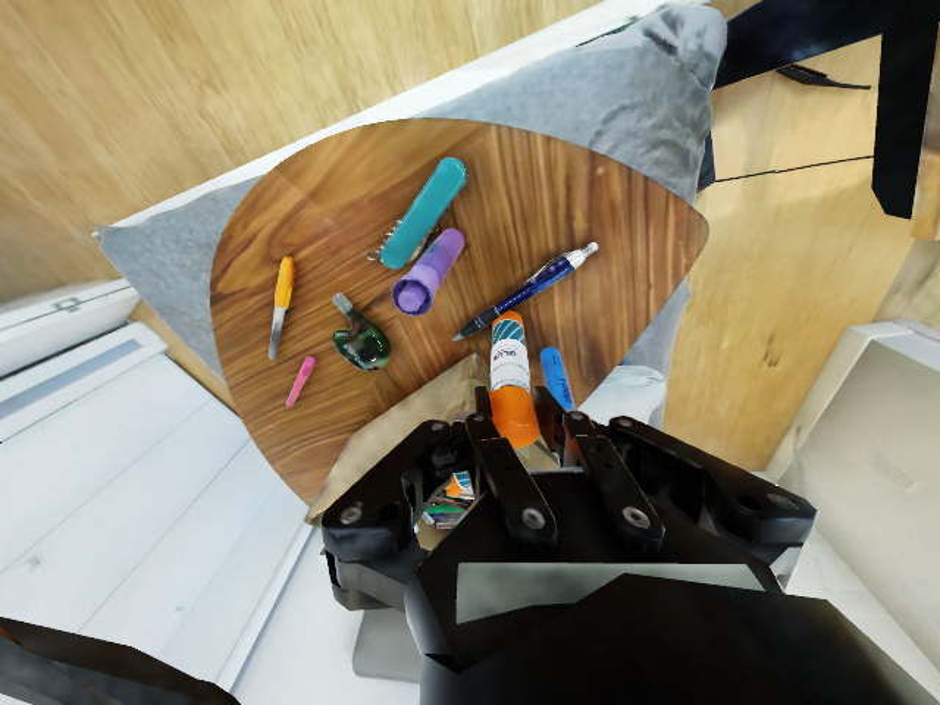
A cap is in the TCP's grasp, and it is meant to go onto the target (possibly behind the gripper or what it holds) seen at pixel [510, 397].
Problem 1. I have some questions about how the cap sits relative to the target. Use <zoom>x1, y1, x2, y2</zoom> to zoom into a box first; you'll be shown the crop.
<zoom>410, 330, 560, 480</zoom>
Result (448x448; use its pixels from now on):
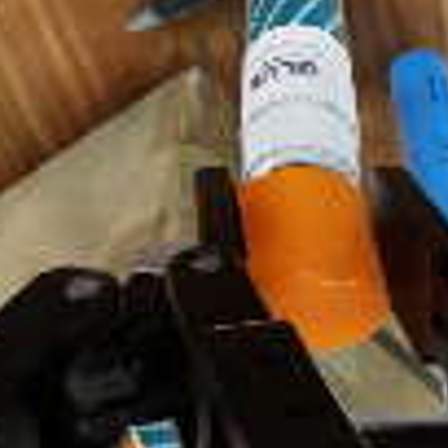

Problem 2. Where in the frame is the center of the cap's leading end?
[294, 208]

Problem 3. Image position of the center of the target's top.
[302, 200]

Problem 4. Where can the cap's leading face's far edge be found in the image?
[294, 247]

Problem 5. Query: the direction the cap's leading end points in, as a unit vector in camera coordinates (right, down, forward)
[-0.03, -0.68, 0.73]

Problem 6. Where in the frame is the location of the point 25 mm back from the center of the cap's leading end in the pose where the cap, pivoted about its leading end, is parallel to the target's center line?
[295, 306]

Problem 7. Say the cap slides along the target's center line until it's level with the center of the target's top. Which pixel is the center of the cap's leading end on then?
[294, 194]

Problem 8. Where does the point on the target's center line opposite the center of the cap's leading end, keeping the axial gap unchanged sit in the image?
[302, 214]

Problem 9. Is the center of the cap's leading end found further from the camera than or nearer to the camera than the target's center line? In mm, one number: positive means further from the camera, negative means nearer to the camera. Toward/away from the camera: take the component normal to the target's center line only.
-1.7

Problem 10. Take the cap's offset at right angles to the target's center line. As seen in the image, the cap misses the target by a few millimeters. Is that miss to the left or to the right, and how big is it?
To the left, 1.7 mm

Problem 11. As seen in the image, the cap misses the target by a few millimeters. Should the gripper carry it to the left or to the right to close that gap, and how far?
To the right, 1.7 mm

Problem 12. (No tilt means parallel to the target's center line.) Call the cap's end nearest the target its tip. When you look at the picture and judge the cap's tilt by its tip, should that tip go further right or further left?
The tip should go further right.

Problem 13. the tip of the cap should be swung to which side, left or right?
right

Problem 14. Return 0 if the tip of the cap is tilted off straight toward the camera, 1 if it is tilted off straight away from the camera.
0
